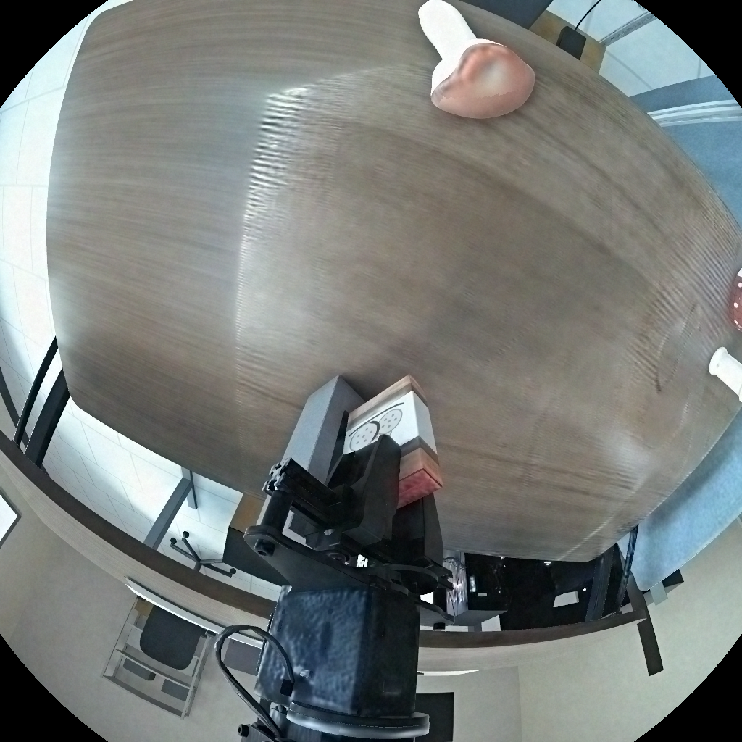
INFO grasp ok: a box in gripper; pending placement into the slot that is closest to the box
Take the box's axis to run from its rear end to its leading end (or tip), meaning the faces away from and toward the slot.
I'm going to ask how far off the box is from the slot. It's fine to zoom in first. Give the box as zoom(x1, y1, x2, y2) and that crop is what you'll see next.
zoom(290, 370, 500, 580)
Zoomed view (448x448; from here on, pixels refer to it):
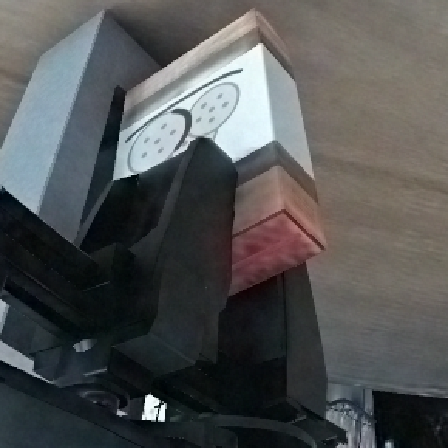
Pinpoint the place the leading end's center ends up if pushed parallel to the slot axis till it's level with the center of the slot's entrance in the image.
[120, 202]
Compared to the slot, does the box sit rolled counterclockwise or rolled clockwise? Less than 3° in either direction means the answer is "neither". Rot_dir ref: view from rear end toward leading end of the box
neither
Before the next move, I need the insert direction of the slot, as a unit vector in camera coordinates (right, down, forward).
[-0.76, 0.53, 0.39]
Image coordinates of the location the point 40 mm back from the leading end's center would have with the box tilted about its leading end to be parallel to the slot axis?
[261, 126]
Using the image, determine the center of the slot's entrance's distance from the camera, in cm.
17.3 cm
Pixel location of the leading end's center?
[132, 196]
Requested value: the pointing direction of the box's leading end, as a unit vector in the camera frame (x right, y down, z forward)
[-0.78, 0.54, 0.32]
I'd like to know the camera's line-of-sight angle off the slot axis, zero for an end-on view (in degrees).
54°
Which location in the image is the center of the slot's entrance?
[115, 194]
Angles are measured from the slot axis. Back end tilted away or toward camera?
away
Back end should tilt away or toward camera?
toward
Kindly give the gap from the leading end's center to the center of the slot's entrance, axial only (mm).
4.0 mm
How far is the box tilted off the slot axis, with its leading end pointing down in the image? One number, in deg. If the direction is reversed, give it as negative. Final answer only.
1
